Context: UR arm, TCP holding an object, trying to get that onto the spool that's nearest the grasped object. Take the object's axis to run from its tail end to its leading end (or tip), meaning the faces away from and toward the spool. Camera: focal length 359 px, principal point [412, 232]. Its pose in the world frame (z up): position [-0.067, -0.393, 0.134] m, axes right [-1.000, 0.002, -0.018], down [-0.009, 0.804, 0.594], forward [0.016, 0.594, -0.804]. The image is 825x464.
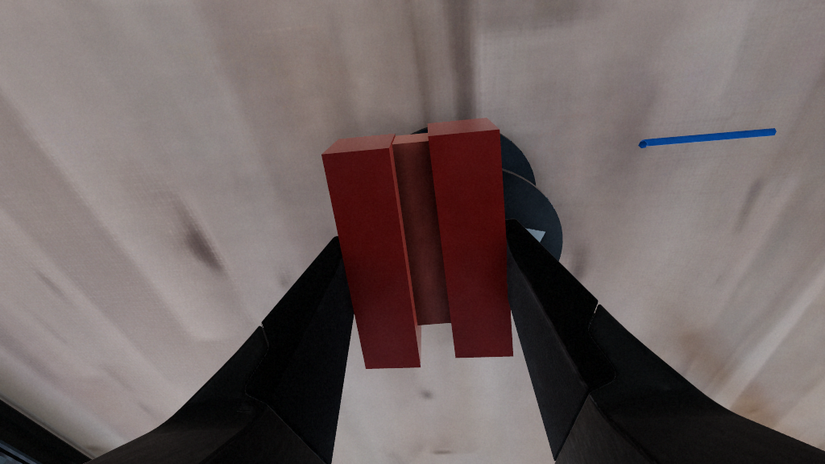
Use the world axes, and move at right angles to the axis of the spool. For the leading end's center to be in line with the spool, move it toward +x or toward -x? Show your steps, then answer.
Move to the right ≈ 11.4 mm, along [-0.99, -0.10, 0.00]
Move away from the viewer ≈ 17.1 mm, along [-0.10, 0.99, 0.00]
x: 11.4 × -0.99 + 17.1 × -0.1 = -13.0 mm
Answer: -x
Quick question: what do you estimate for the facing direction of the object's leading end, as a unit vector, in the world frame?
[-0.01, 0.19, -0.98]
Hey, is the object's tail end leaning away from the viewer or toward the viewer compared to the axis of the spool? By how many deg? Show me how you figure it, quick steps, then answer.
If it were straight, the object would be seen about 38° from end-on
It's seen about 26° from end-on
Its tail end leans 38 - 26 = 12° toward the viewer, so its leading end points away from the viewer
Answer: toward, 12°
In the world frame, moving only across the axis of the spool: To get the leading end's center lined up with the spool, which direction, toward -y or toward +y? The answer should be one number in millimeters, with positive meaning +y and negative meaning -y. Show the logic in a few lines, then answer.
Move to the right ≈ 11.4 mm, along [-0.99, -0.10, 0.00]
Move away from the viewer ≈ 17.1 mm, along [-0.10, 0.99, 0.00]
y: 11.4 × -0.1 + 17.1 × 0.99 = 15.8 mm
Answer: 15.8
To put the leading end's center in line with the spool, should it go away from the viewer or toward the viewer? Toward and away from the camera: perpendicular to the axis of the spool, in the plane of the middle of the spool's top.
away
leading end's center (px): [422, 239]
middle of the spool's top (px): [458, 258]
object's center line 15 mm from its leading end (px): [421, 264]
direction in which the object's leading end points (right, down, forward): [0.03, -0.43, 0.90]
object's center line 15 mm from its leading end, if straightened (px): [422, 273]
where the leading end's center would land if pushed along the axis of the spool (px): [422, 220]
